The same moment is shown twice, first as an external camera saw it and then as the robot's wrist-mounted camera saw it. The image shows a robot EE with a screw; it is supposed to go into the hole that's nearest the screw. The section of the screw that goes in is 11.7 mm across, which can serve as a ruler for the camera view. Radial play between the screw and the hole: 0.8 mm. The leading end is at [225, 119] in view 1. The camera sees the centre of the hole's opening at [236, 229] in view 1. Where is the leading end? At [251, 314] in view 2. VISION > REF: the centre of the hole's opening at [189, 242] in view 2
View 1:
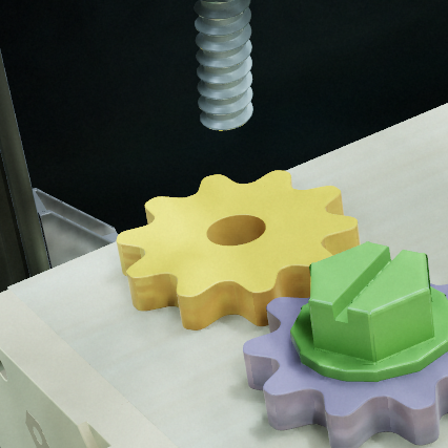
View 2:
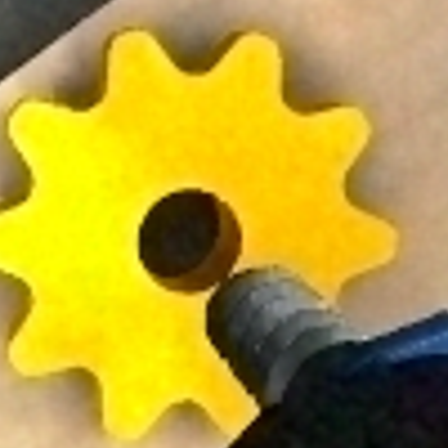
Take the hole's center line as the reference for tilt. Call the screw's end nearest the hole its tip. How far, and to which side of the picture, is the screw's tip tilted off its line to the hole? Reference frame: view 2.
7° to the left
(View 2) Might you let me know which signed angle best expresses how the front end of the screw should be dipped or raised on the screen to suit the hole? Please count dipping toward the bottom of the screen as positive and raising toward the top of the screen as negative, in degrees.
+9°
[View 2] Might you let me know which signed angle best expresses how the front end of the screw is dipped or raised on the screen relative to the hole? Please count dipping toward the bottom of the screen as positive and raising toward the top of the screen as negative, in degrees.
-9°
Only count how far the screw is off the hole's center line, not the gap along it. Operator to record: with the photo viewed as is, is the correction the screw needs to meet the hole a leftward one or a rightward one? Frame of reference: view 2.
Leftward
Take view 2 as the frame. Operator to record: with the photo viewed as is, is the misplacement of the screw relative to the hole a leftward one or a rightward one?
Rightward
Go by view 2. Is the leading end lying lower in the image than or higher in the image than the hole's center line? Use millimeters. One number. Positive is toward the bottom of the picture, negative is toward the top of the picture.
+2.8
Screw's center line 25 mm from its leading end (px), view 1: [222, 22]
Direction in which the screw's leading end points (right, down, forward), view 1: [-0.01, 0.76, 0.65]
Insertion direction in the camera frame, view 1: [0.11, 0.85, 0.52]
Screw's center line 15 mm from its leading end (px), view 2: [303, 371]
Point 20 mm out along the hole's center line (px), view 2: [218, 271]
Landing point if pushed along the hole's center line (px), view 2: [203, 263]
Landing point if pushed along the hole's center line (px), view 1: [243, 235]
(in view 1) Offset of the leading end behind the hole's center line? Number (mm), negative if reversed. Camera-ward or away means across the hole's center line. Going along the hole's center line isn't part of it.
-3.1
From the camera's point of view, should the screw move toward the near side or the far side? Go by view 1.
Toward the far side.
